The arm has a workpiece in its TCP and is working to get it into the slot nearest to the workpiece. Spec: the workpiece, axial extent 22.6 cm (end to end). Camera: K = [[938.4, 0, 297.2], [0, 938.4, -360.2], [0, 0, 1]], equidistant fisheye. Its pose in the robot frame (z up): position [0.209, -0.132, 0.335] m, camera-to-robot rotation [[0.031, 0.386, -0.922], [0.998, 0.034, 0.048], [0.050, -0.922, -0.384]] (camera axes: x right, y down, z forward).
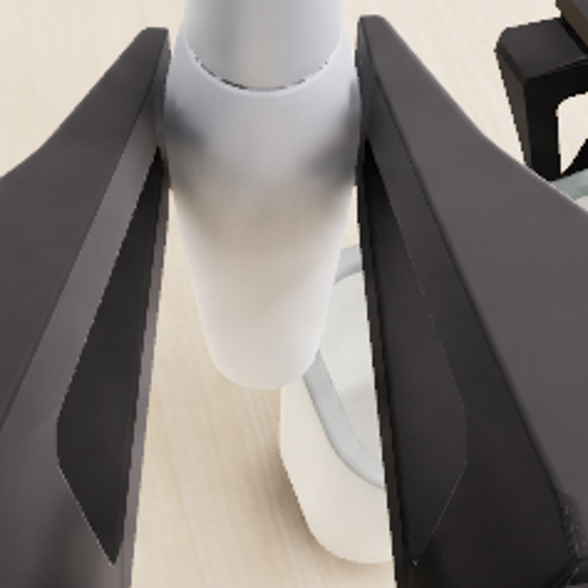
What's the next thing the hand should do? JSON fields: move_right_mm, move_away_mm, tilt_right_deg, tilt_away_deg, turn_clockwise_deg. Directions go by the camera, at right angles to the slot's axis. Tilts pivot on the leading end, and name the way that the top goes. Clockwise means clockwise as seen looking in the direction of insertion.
{"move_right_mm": 30.1, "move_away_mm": 9.0, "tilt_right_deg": -1, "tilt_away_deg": 12, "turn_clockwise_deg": 0}

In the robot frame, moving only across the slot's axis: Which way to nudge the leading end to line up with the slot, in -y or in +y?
+y

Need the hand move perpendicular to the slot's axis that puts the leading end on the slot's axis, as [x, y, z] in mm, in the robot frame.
[-2.3, 31.4, 0.0]

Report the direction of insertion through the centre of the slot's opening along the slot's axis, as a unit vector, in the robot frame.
[0.00, 0.00, -1.00]
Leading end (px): (262, 342)
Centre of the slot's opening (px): (388, 367)
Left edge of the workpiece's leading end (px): (210, 331)
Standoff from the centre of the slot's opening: 23.2 mm
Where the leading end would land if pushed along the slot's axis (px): (260, 378)
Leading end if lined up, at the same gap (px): (400, 330)
